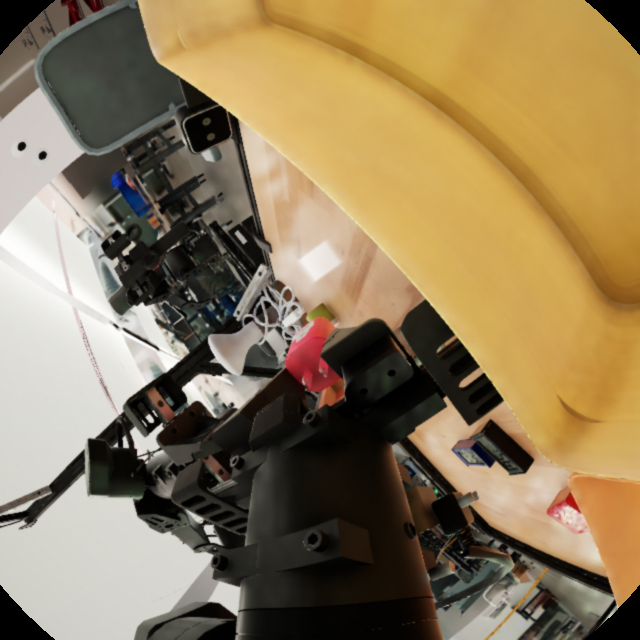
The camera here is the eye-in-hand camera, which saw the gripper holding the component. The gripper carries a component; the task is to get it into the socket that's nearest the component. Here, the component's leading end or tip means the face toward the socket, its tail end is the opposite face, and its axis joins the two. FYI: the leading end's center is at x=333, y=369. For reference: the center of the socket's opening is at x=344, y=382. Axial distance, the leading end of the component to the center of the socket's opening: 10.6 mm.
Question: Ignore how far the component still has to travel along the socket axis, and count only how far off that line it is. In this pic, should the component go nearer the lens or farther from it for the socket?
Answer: Nearer
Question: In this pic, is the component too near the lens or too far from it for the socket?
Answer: Too far
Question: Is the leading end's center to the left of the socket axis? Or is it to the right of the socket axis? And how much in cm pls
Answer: 0.07 cm left
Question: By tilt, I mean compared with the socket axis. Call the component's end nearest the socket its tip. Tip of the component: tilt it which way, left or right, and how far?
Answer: 4° to the left
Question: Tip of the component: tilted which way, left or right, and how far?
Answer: 4° to the right
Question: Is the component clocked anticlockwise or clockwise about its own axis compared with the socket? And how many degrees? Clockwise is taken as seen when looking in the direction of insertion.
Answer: 1° clockwise
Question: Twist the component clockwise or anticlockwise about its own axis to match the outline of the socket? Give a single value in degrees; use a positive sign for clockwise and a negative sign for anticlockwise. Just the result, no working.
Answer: -1
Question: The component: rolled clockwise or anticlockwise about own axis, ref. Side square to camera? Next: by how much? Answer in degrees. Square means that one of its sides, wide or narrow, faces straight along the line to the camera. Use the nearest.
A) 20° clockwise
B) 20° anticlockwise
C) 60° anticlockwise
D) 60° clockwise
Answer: A
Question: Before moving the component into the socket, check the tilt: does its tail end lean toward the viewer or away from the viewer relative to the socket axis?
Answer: toward
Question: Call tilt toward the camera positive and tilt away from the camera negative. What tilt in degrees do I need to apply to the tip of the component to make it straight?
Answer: +6°
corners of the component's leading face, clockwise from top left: x=321, y=366, x=346, y=348, x=348, y=373, x=318, y=394
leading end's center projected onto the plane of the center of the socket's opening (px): x=342, y=380
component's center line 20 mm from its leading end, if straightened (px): x=316, y=347
